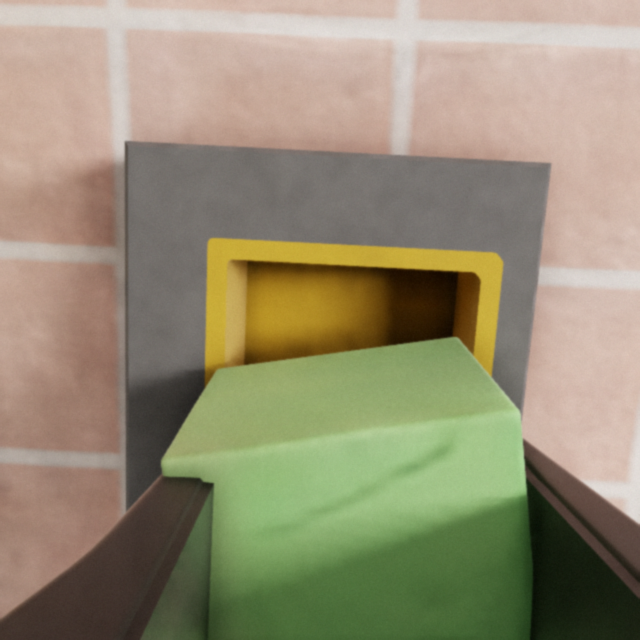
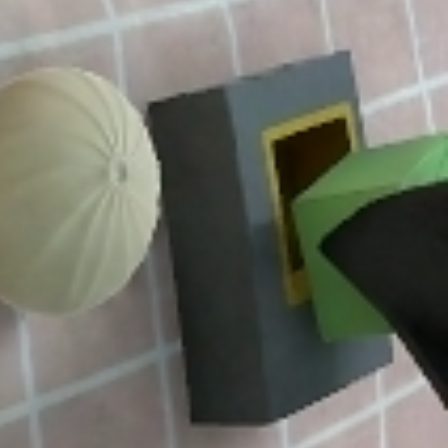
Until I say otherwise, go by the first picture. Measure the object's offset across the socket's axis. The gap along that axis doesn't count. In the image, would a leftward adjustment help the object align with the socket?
Yes
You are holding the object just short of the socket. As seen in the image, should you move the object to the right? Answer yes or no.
No
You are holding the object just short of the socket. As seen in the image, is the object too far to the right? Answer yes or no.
Yes
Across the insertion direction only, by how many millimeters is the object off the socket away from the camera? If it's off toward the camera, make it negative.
+10.9 mm
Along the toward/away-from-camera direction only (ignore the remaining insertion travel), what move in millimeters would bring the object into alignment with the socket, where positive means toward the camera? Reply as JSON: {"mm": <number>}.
{"mm": 10.9}
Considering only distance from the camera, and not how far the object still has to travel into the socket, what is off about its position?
It is too far from the camera
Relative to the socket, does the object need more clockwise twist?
Yes.
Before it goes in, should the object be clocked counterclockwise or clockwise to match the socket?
clockwise
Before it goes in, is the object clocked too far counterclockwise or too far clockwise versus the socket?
counterclockwise
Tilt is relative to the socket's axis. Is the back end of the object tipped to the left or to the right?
right
